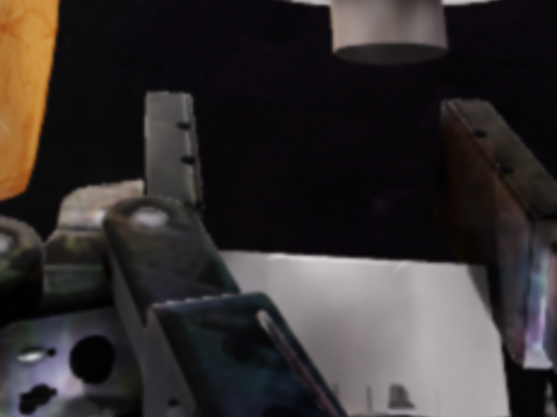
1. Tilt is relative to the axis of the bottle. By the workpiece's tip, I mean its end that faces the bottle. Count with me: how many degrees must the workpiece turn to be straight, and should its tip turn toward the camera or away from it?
2 degrees, toward the camera.
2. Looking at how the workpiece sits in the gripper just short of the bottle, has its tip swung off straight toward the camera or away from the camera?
Its tip has swung 2° away from the camera.
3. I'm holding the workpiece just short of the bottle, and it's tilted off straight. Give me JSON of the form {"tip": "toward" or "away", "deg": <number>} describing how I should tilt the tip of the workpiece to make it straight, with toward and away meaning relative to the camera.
{"tip": "toward", "deg": 2}
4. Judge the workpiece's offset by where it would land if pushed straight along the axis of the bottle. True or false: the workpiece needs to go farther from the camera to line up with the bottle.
True
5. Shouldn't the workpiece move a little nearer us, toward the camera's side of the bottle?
No
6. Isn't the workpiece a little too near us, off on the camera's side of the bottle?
Yes
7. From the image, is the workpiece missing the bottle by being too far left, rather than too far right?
Yes
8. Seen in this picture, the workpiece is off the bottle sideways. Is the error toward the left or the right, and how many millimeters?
Toward the left, 11.8 mm
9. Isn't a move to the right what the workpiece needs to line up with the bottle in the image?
Yes
